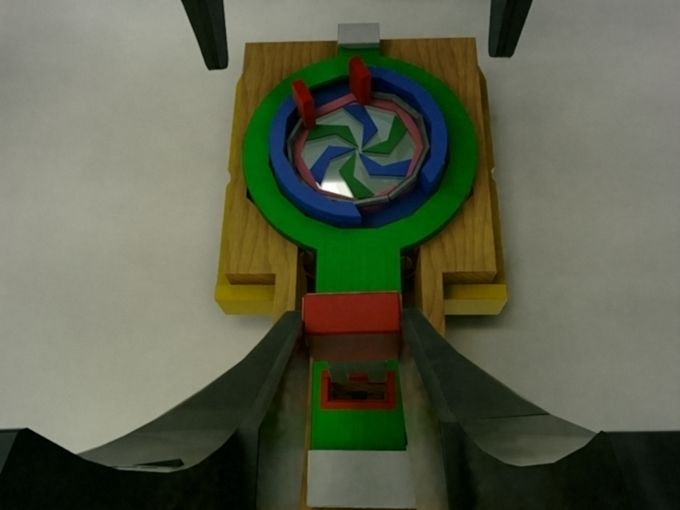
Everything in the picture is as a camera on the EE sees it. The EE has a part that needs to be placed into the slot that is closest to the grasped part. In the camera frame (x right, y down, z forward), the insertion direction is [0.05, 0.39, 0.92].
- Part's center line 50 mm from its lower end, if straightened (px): (354, 329)
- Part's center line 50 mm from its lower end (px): (352, 315)
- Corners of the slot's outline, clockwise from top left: (329, 378), (386, 378), (387, 400), (329, 400)
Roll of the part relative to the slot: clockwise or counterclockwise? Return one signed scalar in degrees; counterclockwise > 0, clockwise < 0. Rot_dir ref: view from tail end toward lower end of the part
1
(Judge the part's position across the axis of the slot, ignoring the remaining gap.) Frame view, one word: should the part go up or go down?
down
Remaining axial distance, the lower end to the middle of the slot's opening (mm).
Can't tell exactly from nearly end-on: about 0 to 16 mm. A look from the side would help.
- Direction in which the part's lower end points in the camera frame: [0.06, 0.45, 0.89]
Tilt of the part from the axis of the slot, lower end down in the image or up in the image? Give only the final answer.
Down
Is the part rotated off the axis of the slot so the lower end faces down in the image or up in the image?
Down
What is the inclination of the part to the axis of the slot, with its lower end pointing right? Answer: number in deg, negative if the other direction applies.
1
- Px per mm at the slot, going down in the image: 3.3
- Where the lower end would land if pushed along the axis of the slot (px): (359, 381)
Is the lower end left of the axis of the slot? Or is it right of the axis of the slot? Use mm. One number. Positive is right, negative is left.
1
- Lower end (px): (359, 376)
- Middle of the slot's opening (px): (358, 389)
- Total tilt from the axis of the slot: 4°
